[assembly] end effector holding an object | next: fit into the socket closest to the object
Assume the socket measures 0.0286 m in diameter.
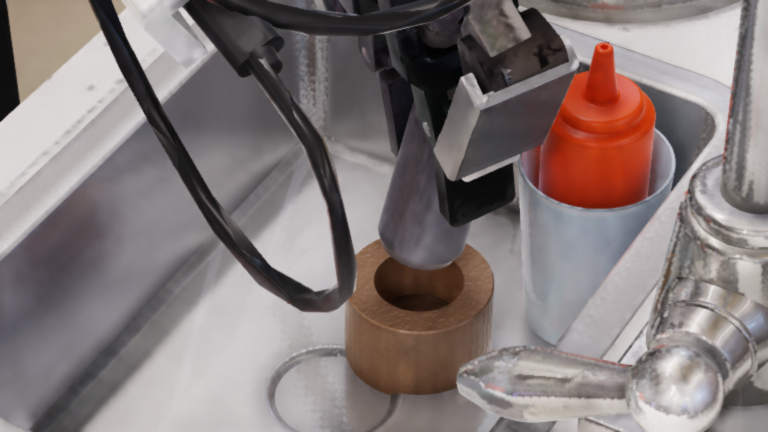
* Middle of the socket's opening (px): (419, 280)
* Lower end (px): (418, 245)
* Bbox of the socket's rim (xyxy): [373, 249, 464, 311]
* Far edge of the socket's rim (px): (419, 249)
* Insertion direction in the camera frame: [0.00, 0.75, 0.66]
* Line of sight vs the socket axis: 47 degrees
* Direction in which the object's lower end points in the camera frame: [-0.22, 0.78, 0.59]
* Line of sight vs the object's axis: 53 degrees
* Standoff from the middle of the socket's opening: 11 mm
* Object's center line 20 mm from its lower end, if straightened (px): (419, 197)
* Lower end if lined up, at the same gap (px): (419, 255)
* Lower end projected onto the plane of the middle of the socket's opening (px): (417, 270)
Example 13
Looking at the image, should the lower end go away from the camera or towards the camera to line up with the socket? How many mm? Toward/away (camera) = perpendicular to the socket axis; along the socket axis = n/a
Towards, 4 mm
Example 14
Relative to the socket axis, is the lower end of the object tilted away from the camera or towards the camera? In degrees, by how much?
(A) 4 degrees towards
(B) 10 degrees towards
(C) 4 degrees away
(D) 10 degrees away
A
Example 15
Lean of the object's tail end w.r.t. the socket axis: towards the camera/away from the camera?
Away
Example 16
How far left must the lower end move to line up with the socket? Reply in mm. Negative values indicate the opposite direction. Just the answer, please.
0
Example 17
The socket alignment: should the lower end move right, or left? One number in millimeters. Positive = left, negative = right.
0
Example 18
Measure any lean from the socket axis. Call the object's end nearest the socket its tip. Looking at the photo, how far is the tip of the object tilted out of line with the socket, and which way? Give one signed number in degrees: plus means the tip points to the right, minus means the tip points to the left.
-13°
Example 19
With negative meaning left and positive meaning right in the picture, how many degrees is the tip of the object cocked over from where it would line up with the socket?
-13°
